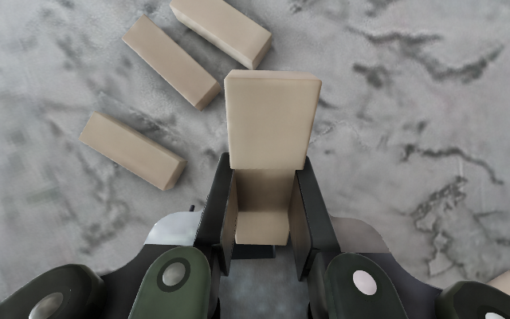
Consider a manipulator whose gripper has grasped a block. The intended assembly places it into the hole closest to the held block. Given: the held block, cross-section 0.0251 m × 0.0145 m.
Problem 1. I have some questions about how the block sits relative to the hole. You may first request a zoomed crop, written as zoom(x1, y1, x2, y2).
zoom(110, 10, 410, 310)
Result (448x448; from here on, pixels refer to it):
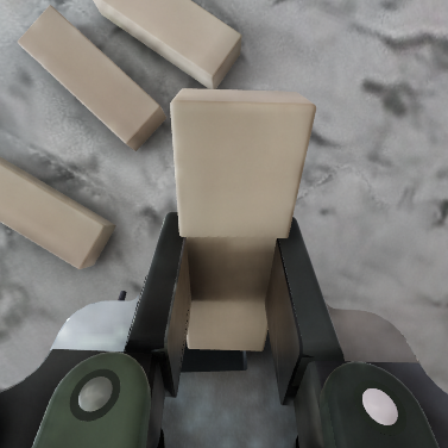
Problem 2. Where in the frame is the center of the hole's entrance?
(207, 349)
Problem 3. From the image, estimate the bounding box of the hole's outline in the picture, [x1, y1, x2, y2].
[165, 328, 247, 372]
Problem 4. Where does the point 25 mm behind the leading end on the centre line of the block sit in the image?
(228, 281)
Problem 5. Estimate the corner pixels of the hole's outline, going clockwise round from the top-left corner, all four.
(172, 330), (243, 328), (247, 370), (165, 372)
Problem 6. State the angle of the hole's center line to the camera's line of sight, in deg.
34
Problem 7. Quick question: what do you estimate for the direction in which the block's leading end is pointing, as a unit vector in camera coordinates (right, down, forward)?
[-0.02, 0.82, 0.57]
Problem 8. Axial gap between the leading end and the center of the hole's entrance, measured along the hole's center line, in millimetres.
2 mm
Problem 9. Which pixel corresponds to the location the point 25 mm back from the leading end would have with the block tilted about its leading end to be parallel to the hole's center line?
(222, 277)
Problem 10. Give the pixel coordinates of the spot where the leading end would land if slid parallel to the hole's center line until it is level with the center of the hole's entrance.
(225, 335)
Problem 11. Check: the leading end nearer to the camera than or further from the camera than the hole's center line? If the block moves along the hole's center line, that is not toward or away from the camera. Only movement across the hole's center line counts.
further
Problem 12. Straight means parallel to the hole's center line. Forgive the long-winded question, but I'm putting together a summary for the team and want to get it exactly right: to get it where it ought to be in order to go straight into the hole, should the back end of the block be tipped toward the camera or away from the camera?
Away
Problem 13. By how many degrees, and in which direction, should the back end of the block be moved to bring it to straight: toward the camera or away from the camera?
4°, away from the camera
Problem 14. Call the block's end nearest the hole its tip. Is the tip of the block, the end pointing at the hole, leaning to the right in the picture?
No
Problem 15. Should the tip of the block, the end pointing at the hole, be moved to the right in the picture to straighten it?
Yes
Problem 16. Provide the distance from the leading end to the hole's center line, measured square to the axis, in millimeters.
8
